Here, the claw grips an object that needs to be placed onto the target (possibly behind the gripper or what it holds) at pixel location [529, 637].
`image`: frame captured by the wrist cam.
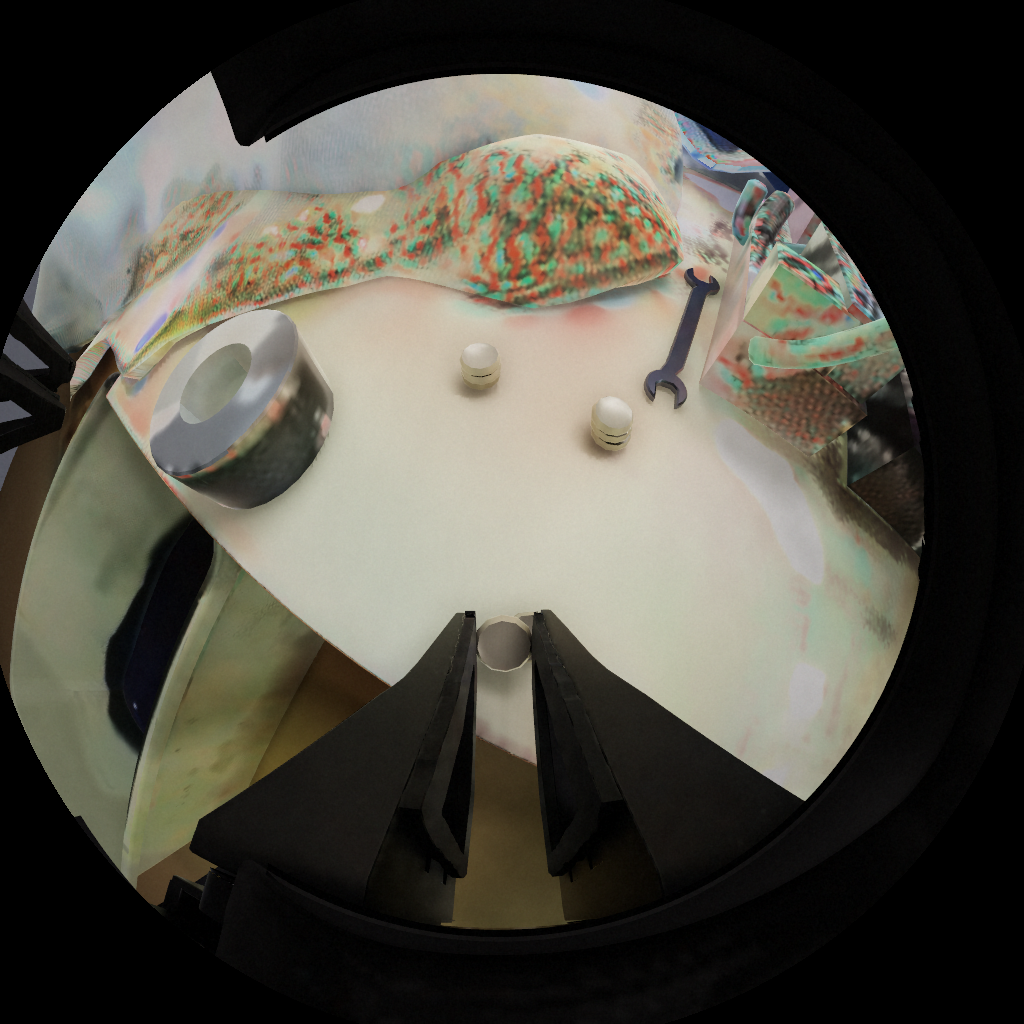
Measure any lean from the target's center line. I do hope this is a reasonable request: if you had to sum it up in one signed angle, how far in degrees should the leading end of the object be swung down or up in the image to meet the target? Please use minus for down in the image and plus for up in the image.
-15°

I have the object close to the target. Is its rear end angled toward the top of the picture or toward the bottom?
Bottom

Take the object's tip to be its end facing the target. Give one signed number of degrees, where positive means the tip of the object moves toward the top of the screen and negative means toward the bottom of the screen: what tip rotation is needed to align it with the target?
-15

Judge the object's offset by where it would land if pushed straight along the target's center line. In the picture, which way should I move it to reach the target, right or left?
right

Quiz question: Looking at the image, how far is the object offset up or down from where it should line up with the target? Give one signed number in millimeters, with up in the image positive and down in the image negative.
-0.8 mm
